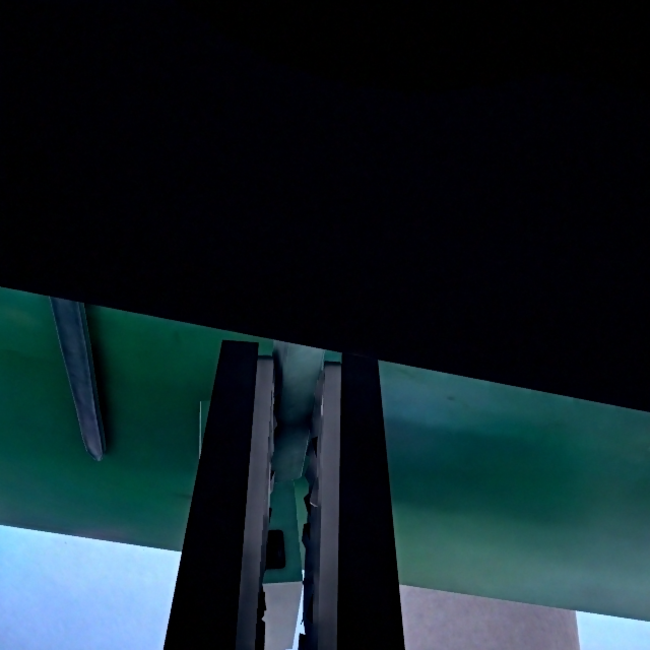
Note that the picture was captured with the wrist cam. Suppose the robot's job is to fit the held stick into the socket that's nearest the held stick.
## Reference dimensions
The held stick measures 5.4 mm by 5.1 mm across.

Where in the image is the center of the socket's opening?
x=264, y=549
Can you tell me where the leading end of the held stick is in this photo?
x=281, y=466
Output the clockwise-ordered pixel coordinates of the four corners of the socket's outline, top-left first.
x=248, y=534, x=279, y=533, x=281, y=564, x=249, y=566
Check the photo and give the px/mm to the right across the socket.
5.6
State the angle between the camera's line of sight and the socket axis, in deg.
27°
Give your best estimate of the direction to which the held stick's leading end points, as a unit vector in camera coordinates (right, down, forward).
[-0.12, 0.64, 0.76]
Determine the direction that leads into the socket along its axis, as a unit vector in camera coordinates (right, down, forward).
[-0.10, 0.70, 0.71]
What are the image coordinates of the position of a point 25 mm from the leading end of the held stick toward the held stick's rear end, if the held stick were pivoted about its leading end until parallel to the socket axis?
x=291, y=356
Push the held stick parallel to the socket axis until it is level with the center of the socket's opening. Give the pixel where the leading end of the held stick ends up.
x=273, y=553
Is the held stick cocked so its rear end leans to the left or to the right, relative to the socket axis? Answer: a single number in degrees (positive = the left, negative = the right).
-1
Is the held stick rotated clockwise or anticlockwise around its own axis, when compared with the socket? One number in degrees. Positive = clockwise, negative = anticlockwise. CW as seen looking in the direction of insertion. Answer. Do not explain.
-9
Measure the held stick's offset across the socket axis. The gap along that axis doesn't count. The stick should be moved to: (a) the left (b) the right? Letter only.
a
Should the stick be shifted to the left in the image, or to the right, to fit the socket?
It should be shifted to the left.
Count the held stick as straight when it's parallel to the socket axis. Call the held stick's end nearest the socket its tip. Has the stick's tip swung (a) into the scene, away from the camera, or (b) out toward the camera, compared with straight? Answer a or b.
a
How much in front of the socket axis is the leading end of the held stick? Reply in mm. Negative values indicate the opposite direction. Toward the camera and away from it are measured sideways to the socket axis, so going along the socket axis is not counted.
+0.6
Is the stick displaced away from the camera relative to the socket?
No
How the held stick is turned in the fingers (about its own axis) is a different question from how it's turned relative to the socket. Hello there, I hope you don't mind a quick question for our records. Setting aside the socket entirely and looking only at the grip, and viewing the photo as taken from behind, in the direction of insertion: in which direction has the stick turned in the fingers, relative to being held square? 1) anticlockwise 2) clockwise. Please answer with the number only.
1
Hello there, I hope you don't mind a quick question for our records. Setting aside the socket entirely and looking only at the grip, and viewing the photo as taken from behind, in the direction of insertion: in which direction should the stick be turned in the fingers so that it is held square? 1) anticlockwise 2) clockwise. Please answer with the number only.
2
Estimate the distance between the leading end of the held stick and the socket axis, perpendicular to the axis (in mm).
1.7 mm
